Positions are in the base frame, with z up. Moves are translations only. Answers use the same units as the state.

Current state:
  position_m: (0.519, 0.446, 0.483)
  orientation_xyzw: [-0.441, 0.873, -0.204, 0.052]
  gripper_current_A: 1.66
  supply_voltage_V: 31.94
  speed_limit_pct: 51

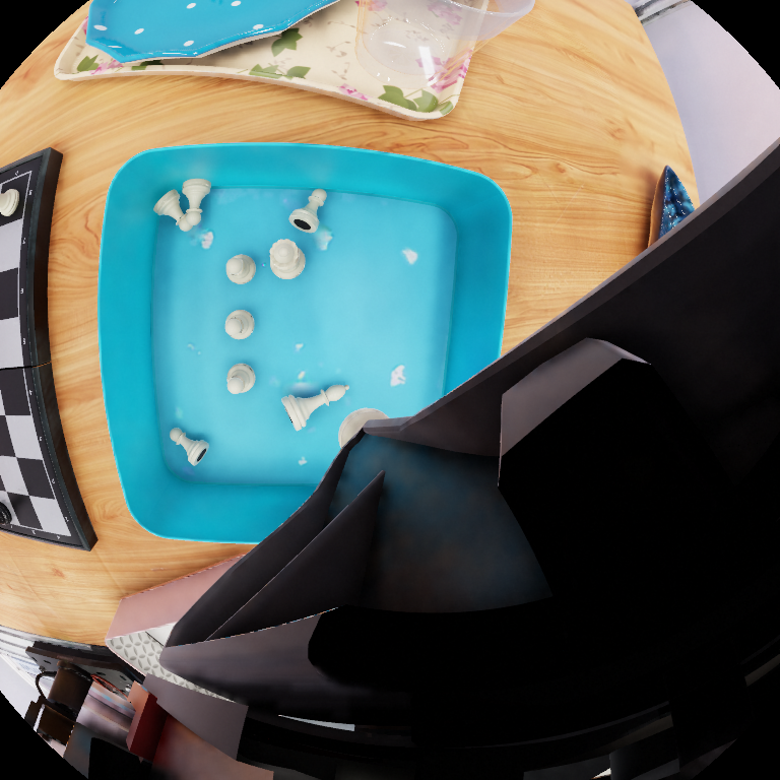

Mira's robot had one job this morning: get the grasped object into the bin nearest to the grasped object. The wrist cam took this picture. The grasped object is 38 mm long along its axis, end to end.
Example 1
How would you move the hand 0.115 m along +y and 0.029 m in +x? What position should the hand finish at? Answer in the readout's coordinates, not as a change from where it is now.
(0.548, 0.561, 0.483)
